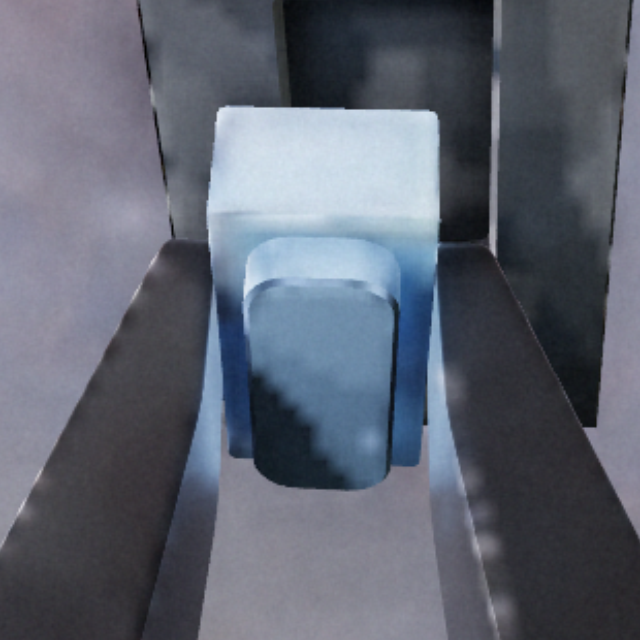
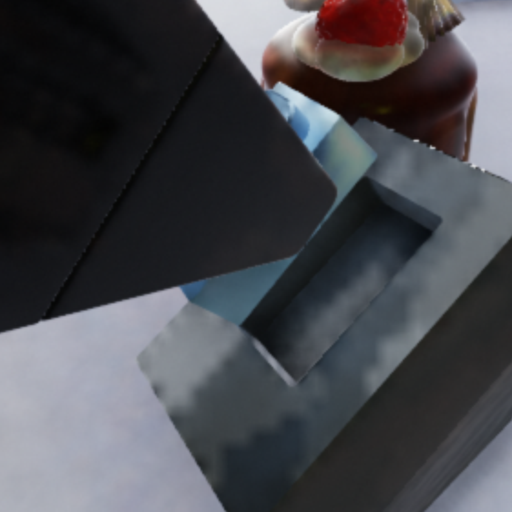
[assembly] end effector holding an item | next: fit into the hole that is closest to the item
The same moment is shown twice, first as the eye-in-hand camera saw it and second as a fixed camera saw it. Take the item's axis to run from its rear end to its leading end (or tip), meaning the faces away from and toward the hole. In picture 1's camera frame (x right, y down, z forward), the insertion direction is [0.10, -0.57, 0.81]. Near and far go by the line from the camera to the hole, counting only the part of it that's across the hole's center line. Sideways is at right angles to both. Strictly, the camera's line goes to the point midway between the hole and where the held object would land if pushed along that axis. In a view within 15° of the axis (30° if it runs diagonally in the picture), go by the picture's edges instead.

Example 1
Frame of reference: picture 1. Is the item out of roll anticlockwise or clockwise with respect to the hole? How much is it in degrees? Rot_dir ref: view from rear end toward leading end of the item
clockwise, 3°
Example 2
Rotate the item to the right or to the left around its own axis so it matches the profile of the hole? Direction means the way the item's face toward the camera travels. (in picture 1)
left
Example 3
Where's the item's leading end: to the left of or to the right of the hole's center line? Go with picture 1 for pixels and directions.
left
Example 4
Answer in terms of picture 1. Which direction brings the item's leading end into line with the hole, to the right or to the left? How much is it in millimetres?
right, 5 mm
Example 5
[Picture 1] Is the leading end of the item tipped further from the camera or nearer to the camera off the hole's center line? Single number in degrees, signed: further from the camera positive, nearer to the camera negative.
-9
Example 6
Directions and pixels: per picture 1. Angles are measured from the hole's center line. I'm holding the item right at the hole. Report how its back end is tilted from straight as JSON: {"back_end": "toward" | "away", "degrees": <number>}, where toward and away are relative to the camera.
{"back_end": "away", "degrees": 9}
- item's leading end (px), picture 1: (327, 247)
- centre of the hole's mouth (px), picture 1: (390, 159)
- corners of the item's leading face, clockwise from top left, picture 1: (216, 105), (438, 110), (419, 365), (236, 358)
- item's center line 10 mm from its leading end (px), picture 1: (322, 350)
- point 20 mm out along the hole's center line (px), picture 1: (391, 323)
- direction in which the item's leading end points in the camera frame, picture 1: [0.09, -0.69, 0.72]
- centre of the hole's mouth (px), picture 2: (331, 272)
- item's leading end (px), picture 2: (279, 216)
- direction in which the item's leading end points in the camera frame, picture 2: [0.60, 0.43, 0.68]
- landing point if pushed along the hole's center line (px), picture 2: (314, 255)
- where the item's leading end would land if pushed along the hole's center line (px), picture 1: (331, 155)
